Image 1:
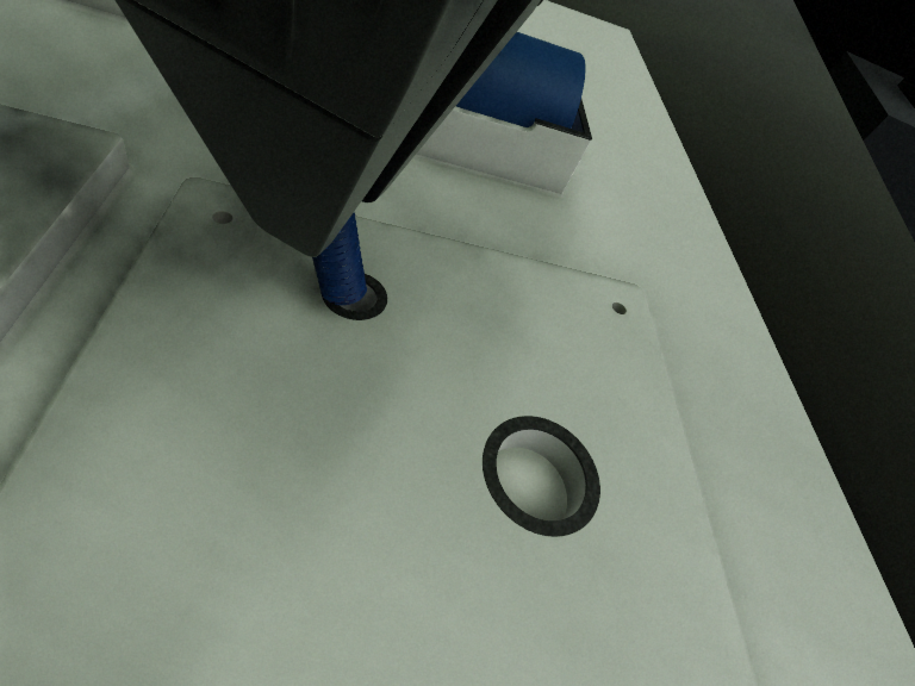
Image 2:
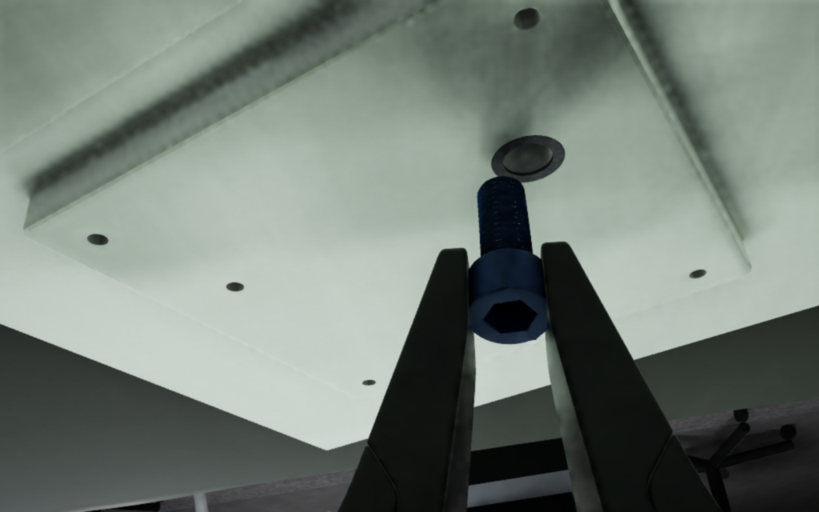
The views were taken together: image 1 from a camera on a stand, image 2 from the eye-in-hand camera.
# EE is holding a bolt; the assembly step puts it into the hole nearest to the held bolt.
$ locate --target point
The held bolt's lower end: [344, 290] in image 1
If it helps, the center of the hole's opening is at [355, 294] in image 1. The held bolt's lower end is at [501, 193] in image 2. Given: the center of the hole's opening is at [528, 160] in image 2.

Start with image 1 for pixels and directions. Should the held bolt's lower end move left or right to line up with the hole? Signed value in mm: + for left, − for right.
-2.1
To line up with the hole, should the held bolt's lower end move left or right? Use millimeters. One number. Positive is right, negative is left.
2.1
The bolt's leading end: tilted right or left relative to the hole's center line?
Right
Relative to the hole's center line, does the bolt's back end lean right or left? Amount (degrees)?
Left, 16.0 degrees
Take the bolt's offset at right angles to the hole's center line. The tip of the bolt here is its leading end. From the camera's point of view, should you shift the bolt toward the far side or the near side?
The far side
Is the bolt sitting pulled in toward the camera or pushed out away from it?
Pulled in toward the camera, 5.2 mm.
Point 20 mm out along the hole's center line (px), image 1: [370, 216]
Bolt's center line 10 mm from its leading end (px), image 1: [334, 247]
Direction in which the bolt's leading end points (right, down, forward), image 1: [-0.01, 0.65, 0.76]
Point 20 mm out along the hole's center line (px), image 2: [546, 255]
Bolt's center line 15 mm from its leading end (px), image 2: [504, 252]
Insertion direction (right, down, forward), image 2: [-0.07, -0.84, 0.53]
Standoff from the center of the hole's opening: 6.1 mm
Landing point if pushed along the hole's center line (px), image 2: [496, 165]
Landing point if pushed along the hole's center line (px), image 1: [340, 312]
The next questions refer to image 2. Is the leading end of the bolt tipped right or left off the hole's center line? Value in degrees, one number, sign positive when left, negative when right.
-3.3
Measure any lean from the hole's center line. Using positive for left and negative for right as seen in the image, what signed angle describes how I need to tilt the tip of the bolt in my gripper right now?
3.3°
